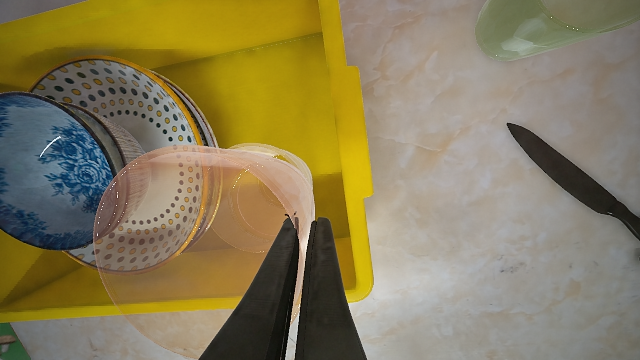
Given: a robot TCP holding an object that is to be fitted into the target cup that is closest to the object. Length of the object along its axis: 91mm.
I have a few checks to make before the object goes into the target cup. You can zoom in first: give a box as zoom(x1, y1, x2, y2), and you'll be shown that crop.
zoom(150, 80, 420, 350)
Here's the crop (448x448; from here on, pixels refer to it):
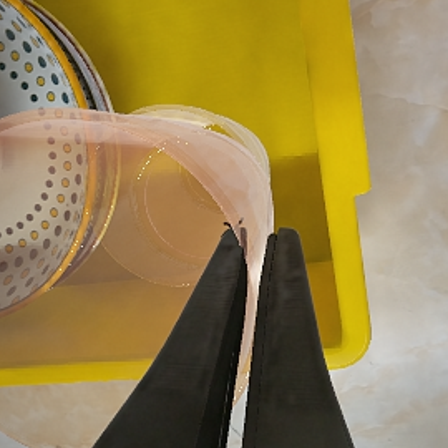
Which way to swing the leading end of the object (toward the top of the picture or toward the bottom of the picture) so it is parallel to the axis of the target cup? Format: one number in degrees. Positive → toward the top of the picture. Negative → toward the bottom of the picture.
-1
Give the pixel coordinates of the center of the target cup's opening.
(171, 198)
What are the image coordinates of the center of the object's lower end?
(202, 200)
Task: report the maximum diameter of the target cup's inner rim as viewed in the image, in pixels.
178 px
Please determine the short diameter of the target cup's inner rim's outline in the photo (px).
164 px
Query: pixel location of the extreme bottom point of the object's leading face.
(204, 267)
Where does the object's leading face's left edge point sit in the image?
(135, 198)
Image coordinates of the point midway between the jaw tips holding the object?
(255, 249)
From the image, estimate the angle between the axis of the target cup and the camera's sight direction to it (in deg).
26°
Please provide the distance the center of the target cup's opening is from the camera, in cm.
19.0 cm
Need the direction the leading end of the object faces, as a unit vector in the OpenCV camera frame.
[0.12, -0.16, 0.98]
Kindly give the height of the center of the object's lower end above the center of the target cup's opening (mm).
3 mm
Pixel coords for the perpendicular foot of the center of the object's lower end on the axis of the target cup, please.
(168, 200)
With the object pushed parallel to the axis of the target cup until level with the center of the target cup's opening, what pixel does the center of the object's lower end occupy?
(204, 199)
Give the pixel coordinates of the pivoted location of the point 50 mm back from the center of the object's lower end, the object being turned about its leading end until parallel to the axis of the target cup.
(153, 237)
